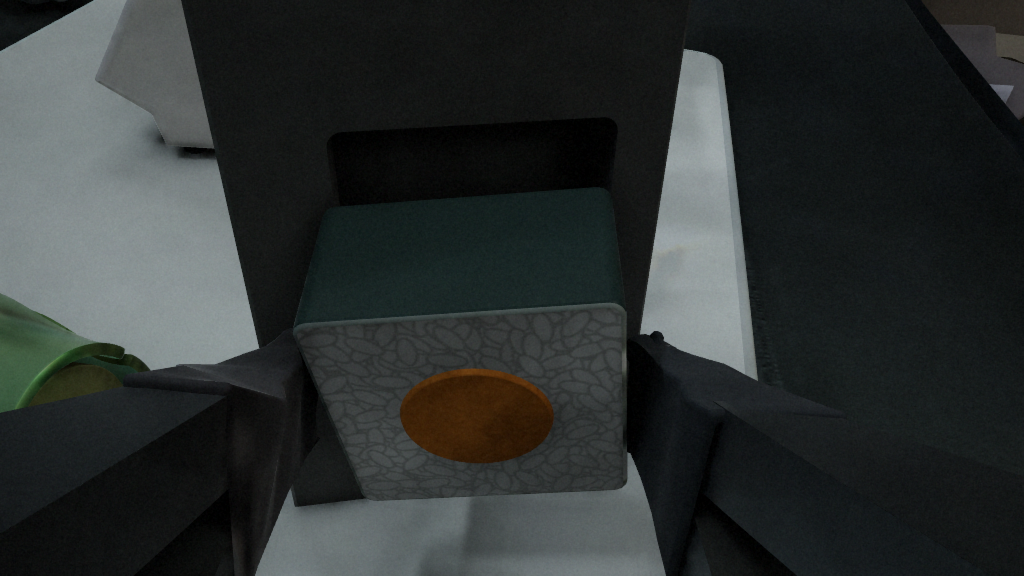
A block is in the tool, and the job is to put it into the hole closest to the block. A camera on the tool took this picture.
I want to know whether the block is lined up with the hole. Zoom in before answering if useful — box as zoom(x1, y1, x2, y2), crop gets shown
zoom(230, 20, 700, 490)
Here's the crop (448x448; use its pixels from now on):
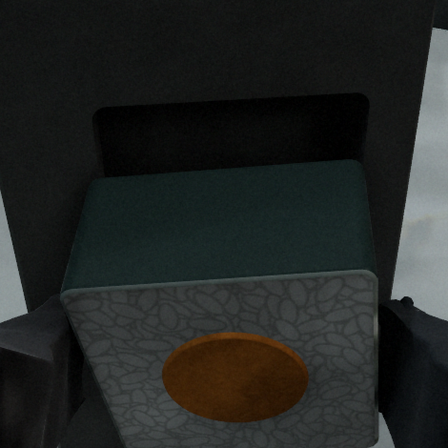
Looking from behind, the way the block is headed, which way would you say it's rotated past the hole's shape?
Counterclockwise.
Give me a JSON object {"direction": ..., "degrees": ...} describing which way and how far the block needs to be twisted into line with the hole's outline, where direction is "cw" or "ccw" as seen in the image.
{"direction": "cw", "degrees": 8}
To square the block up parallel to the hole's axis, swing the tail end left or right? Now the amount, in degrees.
Right, 11°
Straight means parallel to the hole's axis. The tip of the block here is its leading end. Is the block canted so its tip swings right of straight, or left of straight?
Right
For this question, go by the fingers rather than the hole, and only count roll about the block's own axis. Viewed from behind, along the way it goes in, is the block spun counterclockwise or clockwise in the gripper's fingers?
counterclockwise
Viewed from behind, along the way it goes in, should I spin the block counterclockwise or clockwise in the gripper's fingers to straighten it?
clockwise
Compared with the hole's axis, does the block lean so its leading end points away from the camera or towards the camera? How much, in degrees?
Towards, 5°
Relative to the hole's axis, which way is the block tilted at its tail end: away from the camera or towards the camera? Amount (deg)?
Away, 5°
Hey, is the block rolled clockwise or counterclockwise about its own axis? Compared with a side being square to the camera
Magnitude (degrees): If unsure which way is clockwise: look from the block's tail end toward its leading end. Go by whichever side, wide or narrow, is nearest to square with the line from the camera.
Counterclockwise, 9°
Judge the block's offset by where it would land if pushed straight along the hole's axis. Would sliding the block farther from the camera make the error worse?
Yes
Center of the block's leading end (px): [240, 259]
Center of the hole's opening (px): [235, 215]
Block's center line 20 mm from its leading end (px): [235, 369]
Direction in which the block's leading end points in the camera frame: [0.01, -0.71, 0.71]
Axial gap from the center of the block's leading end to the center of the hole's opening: 5.7 mm
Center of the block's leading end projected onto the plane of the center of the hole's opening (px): [235, 237]
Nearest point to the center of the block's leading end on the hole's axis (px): [240, 238]
